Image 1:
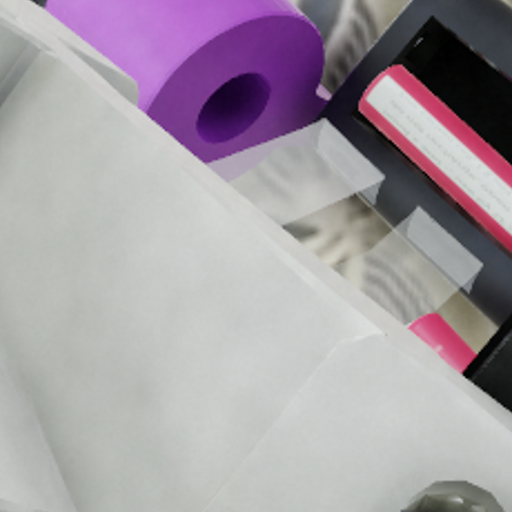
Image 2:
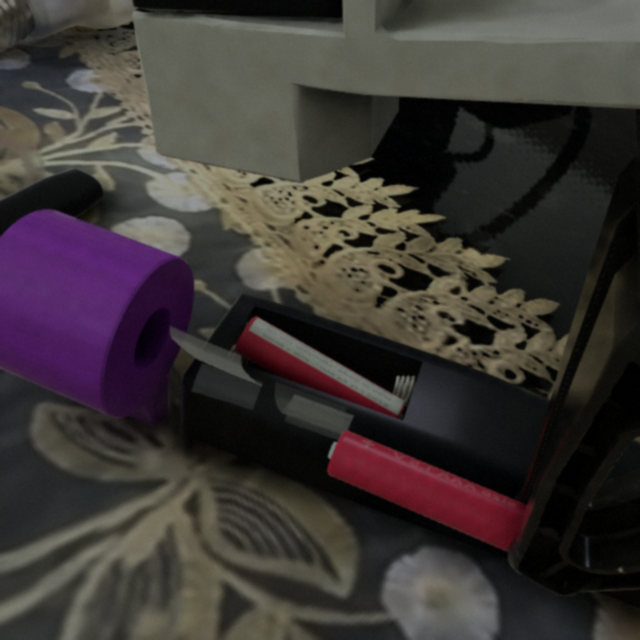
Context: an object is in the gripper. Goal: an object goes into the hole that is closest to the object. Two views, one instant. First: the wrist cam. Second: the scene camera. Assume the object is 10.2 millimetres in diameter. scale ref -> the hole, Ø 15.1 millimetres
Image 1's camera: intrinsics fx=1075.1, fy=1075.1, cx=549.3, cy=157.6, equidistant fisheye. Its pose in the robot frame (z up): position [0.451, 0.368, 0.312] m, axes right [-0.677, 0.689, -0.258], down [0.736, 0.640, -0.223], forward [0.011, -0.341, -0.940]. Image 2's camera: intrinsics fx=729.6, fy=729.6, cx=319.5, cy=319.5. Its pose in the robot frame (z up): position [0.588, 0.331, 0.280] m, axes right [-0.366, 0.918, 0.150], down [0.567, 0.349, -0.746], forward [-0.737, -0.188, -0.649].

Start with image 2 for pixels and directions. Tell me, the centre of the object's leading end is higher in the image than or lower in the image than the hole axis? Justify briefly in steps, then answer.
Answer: Leading end at [331, 449], hole at [152, 338]
Gap along the axis ≈ 47.0 mm
Pushed straight in, it lands at [141, 371]
Its miss has a component of 34.2 px toward the bottom of the picture
Scale that way ≈ 4.43 px/mm
Offset = 34.2 / 4.43 = 7.7 mm
Answer: lower
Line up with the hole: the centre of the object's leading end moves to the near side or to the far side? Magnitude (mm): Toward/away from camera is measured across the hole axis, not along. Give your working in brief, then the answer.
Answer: Image 2: leading end at [331, 449], hole at [152, 338]
Image 1: leading end at [408, 329], hole at [234, 108]
Let g be the gap along the axis, d the offset away from image 2's camera, and s the offset downward in image 2
s ≈ 7.7 mm
In image 2 it looks 44.1 mm out along the axis: 0.93 g + 0.38 d - 0.01 s = 44.1
In image 1 it looks -3.2 mm across the axis (right is positive): 0.8 d - 0.6 s = -3.2
Solving: g = 46.8 mm, d = 1.8 mm
Answer: 1.8 mm to the near side
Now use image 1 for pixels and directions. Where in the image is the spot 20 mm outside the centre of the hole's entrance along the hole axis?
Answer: [303, 186]
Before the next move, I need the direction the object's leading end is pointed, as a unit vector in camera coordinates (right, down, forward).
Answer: [-0.68, -0.65, 0.34]
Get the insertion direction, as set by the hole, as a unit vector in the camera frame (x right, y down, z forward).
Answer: [-0.69, -0.64, 0.34]
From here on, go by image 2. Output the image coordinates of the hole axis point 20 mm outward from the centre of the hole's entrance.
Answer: [231, 370]
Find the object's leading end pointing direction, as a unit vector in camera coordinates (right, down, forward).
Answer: [-0.92, -0.35, 0.19]
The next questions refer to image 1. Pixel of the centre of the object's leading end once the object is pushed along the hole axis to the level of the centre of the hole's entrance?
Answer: [235, 138]
